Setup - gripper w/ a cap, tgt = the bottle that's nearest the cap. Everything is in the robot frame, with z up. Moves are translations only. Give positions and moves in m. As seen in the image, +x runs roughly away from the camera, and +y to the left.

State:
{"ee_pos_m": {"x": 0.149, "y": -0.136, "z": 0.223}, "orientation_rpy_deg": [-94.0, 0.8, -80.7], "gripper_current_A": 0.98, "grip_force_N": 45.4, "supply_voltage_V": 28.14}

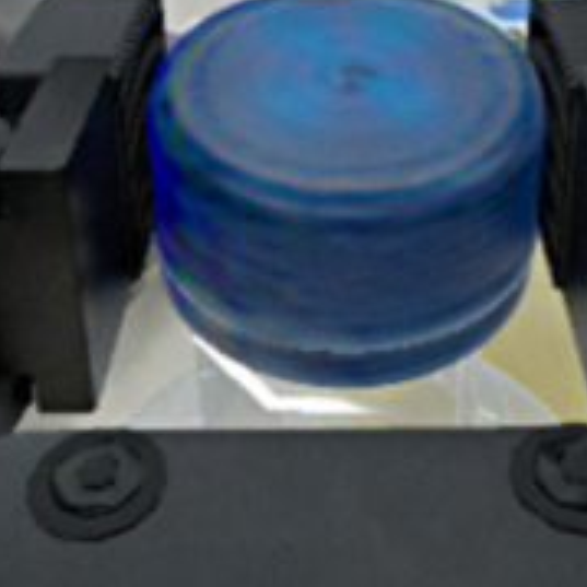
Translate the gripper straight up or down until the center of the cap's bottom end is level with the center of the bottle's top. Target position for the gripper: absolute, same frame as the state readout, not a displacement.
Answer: {"x": 0.149, "y": -0.136, "z": 0.215}
